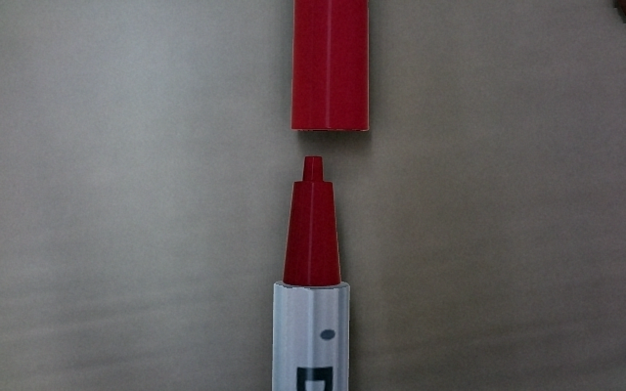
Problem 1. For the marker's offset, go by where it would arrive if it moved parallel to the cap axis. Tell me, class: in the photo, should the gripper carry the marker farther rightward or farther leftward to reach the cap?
It should carry it farther rightward.
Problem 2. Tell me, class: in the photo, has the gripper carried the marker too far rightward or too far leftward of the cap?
It has carried it too far leftward.
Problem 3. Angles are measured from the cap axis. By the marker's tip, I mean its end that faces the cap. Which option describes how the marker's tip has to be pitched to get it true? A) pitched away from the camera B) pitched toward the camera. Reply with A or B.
B
